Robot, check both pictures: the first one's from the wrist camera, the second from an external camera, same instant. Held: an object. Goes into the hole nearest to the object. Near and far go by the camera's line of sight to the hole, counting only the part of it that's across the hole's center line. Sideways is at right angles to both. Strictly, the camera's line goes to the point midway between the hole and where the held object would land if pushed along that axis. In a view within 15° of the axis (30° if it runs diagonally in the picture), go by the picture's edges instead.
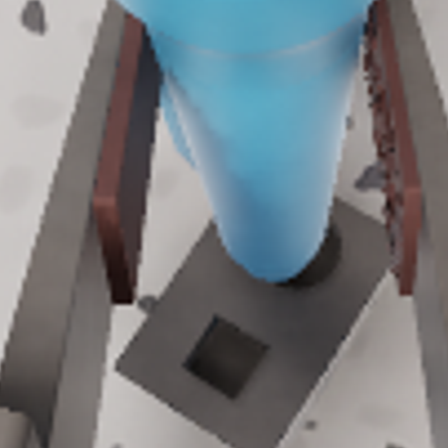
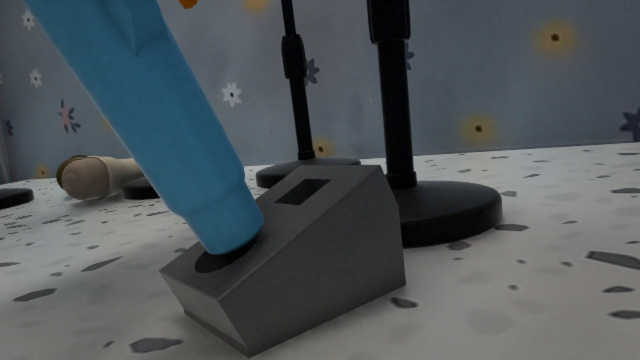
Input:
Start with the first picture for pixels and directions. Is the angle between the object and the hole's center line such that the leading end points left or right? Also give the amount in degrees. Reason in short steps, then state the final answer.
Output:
Leading end at (274, 244)
50 mm back along its center line: (270, 191)
If it were straight, that would be at (266, 194)
The difference has a component of 3.7 px right
At about 4.03 px/mm, that's 3.7 / 4.03 = 0.9 mm
Its back end leans asin(0.9 / 50) = 1° that way, so its leading end points left
So: 1° left
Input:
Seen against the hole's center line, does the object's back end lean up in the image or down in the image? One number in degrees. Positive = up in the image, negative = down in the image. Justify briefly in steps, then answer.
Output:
Leading end at (274, 244)
50 mm back along its center line: (270, 191)
If it were straight, that would be at (266, 194)
The difference has a component of 2.4 px up in the image
At about 3.89 px/mm, that's 2.4 / 3.89 = 0.6 mm
Its back end leans asin(0.6 / 50) = 1° that way, so its leading end points down in the image
So: 1
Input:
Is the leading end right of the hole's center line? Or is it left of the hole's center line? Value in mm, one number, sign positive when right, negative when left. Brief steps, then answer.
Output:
Leading end at (274, 244), hole at (297, 245)
Gap along the axis ≈ 3.6 mm
Pushed straight in, it lands at (274, 247)
Its miss has a component of 22.6 px left
Scale that way ≈ 3.38 px/mm
Offset = 22.6 / 3.38 = 6.7 mm
So: -6.7
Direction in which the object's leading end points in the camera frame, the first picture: [0.07, 0.40, 0.92]
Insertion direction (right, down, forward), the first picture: [0.09, 0.38, 0.92]
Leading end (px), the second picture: (237, 236)
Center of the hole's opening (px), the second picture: (227, 249)
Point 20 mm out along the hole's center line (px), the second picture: (199, 204)
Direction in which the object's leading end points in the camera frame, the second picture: [0.44, 0.84, 0.34]
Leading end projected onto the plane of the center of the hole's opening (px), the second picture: (242, 245)
